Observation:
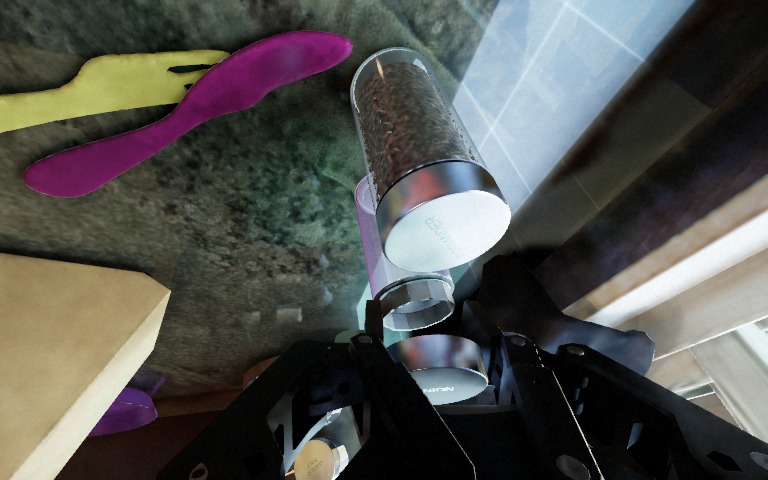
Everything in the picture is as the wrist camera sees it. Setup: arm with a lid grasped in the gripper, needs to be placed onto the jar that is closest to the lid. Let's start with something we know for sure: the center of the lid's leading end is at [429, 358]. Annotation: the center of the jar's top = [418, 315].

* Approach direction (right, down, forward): [-0.18, -0.79, 0.58]
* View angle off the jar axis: 68 degrees
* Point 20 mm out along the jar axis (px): [429, 355]
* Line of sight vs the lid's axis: 68 degrees
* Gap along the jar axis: 25.0 mm
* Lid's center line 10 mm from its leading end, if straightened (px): [435, 382]
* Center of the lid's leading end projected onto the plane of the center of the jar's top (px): [415, 304]
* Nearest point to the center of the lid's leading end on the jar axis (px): [432, 366]
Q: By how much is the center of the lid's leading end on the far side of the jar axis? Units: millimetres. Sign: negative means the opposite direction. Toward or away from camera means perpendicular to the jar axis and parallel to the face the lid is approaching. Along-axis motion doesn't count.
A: -14.3
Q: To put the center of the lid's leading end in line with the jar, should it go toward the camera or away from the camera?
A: Away
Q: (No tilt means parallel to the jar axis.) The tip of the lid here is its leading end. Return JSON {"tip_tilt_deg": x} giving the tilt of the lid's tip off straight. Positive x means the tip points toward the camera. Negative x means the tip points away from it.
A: {"tip_tilt_deg": -8}
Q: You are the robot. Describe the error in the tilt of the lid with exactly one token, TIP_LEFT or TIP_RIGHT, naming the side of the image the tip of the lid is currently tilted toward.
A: TIP_RIGHT
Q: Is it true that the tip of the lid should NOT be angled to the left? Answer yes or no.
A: no
